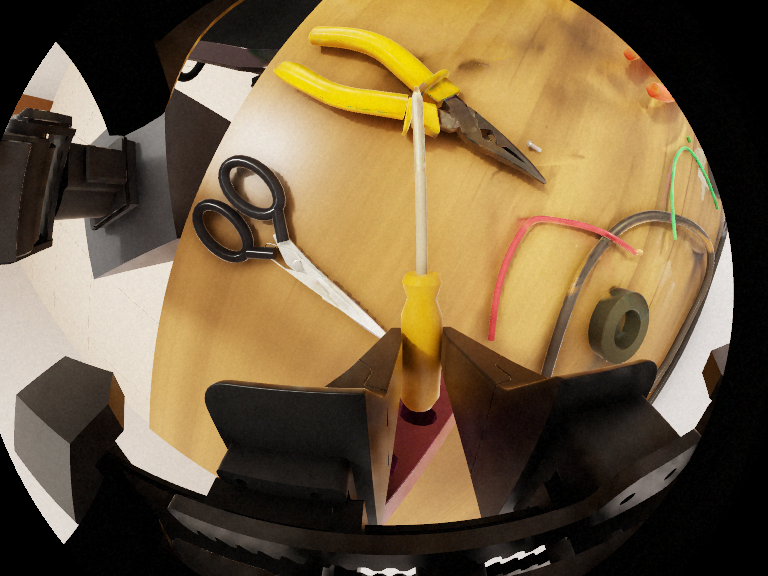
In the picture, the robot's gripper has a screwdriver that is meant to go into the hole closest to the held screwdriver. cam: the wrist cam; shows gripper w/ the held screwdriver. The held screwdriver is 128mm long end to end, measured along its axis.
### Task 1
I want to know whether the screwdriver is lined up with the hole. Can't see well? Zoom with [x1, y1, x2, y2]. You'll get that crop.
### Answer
[310, 260, 560, 510]
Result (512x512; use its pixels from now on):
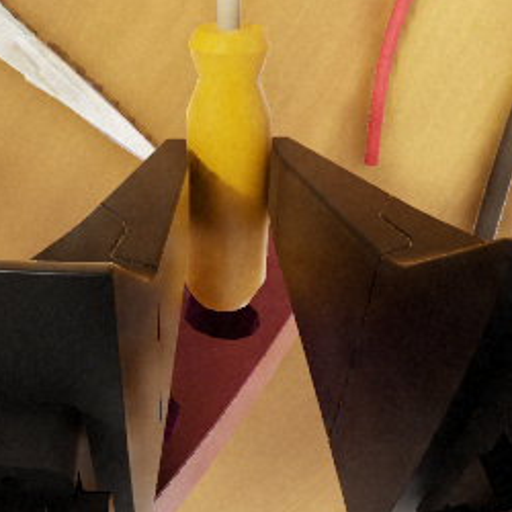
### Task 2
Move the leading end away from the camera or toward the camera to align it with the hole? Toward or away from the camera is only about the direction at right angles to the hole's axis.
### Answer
away
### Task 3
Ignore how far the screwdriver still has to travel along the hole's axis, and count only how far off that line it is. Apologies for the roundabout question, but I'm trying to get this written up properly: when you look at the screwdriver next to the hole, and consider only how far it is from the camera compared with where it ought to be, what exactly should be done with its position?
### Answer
Move it farther from the camera
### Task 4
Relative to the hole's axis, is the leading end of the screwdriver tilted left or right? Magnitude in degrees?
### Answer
right, 11°
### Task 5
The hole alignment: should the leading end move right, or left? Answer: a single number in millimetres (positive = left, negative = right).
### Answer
-0.4
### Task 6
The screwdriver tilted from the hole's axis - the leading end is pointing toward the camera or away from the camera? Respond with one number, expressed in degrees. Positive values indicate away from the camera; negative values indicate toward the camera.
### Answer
5
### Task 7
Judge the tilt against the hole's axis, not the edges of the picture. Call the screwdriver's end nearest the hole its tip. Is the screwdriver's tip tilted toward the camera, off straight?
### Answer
No.
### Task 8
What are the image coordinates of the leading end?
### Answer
(223, 298)
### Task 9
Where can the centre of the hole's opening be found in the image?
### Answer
(220, 314)
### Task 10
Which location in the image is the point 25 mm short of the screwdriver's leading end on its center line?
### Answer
(227, 196)
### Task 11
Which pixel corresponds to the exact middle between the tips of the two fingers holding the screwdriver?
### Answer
(218, 163)
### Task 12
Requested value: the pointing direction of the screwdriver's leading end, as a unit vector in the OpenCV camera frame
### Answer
[0.03, 0.97, 0.24]
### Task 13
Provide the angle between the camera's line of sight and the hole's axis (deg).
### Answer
55°
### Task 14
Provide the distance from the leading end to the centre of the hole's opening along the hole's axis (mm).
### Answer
10.3 mm
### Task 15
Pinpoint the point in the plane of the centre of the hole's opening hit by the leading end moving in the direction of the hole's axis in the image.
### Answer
(212, 334)
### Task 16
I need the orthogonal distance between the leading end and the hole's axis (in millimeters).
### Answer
8.4 mm
